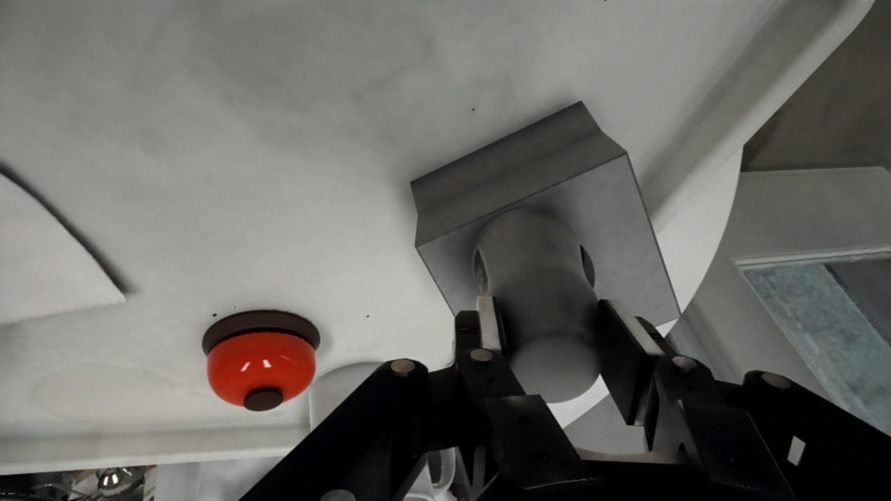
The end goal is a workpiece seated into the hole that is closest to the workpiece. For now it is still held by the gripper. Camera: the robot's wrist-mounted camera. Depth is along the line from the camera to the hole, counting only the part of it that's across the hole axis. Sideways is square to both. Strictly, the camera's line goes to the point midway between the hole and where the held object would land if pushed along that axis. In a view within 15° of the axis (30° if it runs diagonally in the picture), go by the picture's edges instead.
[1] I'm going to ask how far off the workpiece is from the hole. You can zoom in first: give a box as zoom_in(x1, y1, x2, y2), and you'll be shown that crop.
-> zoom_in(370, 150, 670, 450)
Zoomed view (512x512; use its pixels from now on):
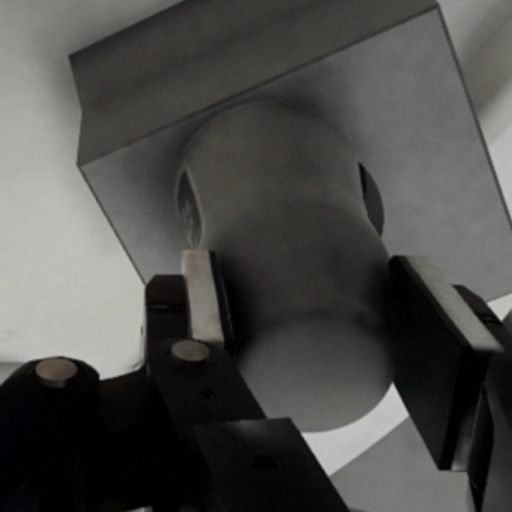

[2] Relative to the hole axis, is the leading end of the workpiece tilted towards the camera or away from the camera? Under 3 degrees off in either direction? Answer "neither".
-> neither

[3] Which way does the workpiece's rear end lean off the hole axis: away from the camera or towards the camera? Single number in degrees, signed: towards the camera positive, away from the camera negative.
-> -1

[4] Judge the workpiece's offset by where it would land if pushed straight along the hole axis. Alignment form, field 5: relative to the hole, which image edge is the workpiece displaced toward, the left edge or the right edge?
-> Left edge

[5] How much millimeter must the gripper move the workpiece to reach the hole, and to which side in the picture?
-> 1.2 mm to the right

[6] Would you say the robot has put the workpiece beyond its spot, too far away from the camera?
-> No

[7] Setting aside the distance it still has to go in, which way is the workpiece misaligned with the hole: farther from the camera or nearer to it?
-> Nearer

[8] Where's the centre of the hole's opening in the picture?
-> (285, 228)

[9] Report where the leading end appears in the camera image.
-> (265, 186)

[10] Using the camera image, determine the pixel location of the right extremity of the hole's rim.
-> (381, 198)

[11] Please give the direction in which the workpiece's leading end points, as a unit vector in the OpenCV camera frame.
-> [0.02, -0.45, 0.89]

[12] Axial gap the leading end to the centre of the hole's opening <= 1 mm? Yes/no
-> yes

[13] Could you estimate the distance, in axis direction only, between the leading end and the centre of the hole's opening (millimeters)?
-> 1.0 mm

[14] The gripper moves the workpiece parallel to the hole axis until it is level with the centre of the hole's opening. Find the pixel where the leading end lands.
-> (265, 184)

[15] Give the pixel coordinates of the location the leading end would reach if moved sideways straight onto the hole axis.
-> (285, 230)
